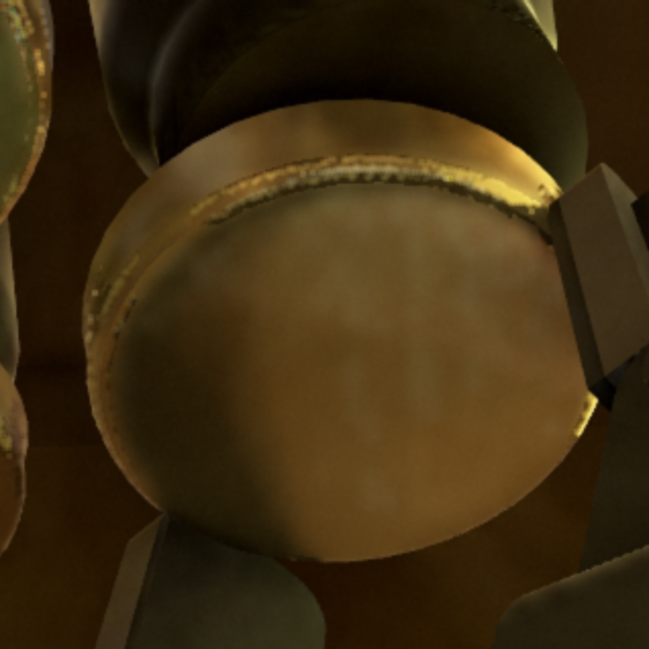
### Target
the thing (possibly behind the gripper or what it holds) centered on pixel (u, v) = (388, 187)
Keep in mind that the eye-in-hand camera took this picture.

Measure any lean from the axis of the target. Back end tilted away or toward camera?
toward

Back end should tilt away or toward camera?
away

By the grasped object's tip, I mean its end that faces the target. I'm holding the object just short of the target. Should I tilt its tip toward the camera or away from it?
Toward the camera.

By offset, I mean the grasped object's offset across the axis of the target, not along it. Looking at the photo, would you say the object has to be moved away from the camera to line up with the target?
No

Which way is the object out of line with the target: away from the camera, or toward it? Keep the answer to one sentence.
It is out of line away from the camera.

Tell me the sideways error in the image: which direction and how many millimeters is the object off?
Left, 8.3 mm

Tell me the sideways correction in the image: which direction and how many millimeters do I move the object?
Right, 8.3 mm

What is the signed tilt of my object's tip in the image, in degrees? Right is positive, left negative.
4°
